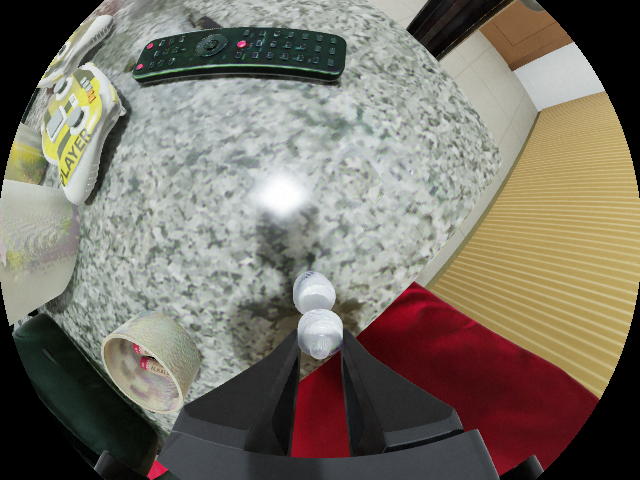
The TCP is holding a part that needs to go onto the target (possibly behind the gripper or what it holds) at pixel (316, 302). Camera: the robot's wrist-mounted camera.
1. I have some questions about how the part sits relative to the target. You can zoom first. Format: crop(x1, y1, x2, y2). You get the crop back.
crop(270, 260, 390, 380)
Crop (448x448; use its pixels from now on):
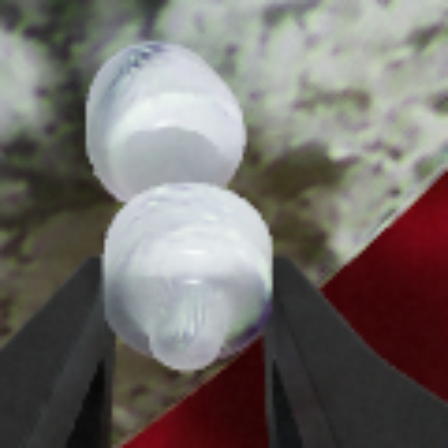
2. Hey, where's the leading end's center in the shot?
(188, 245)
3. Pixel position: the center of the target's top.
(173, 157)
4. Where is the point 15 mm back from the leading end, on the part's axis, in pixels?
(186, 318)
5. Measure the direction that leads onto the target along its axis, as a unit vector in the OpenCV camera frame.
[-0.15, -0.11, 0.98]
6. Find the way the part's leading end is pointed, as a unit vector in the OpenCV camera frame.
[0.02, -0.28, 0.96]
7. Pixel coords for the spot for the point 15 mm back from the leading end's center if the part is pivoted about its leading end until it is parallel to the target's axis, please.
(207, 301)
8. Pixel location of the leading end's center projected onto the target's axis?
(204, 242)
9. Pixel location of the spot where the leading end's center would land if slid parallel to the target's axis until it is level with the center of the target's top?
(160, 159)
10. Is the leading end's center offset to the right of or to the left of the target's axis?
Left
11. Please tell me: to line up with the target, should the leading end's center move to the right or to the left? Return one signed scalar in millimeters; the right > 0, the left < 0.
+2.3
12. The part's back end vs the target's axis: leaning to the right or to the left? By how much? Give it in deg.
12.1° left
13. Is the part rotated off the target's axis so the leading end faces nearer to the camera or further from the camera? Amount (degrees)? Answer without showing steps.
7.3° nearer
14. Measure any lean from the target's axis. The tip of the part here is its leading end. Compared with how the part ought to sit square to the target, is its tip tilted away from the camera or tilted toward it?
Toward it
